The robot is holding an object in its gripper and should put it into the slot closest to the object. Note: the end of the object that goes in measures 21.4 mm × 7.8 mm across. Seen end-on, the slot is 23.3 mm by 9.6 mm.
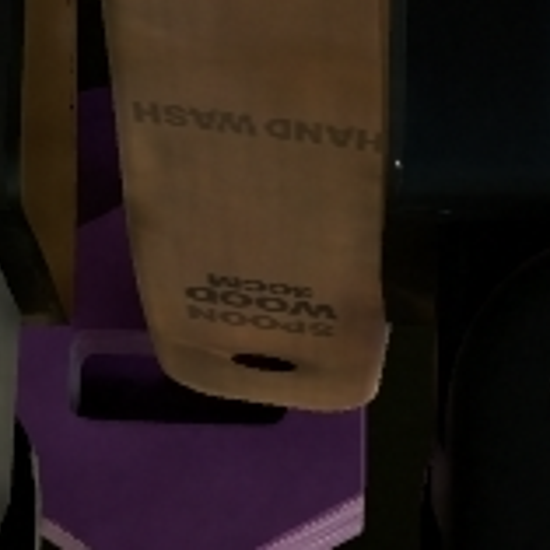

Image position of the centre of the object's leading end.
(271, 370)

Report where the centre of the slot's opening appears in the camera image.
(177, 377)

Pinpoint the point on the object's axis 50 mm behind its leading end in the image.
(265, 243)

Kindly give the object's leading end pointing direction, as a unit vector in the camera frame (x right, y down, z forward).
[0.10, 0.39, 0.91]

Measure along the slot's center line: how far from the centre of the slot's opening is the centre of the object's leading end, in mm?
Unclear when looking along the axis: about 4 to 32 mm. A look from the side would help.

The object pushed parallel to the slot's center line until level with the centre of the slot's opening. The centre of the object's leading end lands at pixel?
(274, 398)

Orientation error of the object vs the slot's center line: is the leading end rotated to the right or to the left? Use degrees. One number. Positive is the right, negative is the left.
-1

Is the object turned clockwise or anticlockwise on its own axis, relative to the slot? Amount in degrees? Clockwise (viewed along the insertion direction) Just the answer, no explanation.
clockwise, 6°

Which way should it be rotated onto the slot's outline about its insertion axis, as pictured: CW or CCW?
CCW

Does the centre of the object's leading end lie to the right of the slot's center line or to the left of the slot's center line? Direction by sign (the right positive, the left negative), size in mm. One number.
+10

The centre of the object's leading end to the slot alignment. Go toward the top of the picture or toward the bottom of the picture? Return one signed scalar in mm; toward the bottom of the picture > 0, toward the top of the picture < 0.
-2

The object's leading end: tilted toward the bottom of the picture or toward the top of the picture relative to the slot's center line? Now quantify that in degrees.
0°
